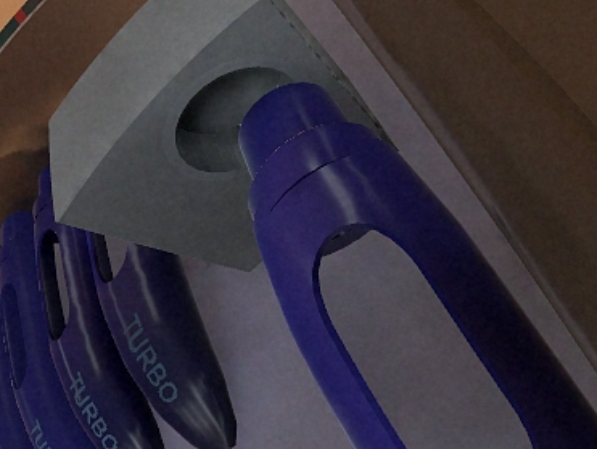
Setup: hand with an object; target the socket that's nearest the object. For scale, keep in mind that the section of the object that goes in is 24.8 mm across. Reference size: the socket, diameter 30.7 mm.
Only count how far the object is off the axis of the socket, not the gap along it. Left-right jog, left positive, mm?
9.7 mm

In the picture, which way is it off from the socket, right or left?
right

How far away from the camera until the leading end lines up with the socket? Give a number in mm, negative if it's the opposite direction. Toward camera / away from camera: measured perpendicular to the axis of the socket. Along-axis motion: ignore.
-4.7

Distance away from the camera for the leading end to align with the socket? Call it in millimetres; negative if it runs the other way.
-4.7

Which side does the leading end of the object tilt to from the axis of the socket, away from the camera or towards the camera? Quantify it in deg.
Away, 1°

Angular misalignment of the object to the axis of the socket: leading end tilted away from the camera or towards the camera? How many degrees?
Away, 1°
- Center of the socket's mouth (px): (239, 123)
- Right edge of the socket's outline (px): (299, 90)
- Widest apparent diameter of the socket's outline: 137 px
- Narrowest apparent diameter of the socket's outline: 92 px
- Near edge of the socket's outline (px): (215, 78)
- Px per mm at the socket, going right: 4.4
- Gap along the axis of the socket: 2.7 mm
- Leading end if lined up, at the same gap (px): (242, 130)
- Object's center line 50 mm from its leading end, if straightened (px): (386, 297)
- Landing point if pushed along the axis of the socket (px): (282, 115)
